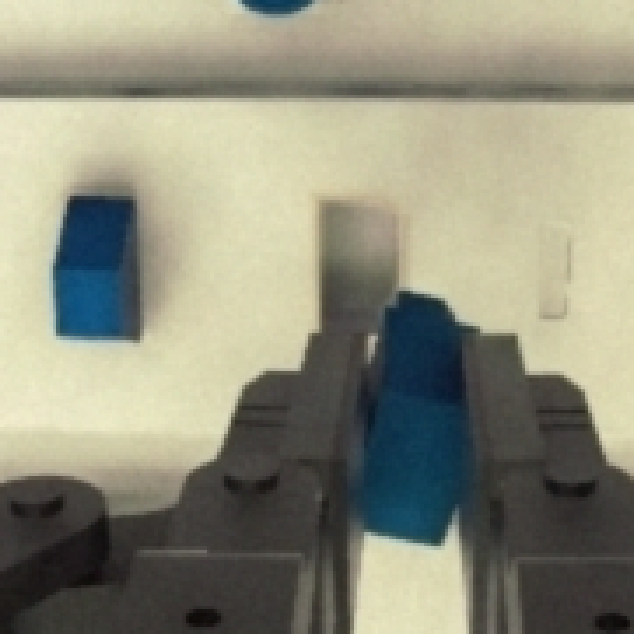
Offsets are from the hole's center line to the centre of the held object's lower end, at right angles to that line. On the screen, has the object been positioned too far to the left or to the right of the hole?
It has been positioned too far to the right.
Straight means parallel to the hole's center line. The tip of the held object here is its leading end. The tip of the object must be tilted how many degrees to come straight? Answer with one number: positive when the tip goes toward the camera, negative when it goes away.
-13°
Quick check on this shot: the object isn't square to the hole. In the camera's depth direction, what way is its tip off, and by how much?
Toward the camera, 13°
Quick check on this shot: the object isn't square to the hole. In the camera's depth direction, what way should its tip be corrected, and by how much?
Away from the camera, 13°
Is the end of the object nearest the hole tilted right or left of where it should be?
right
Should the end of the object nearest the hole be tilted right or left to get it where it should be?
left
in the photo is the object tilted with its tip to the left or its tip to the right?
right
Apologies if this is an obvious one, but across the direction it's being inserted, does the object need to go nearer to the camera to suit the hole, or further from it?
nearer
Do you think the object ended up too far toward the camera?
No
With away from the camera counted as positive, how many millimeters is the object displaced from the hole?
5.7 mm
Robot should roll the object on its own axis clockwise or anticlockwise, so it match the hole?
anticlockwise
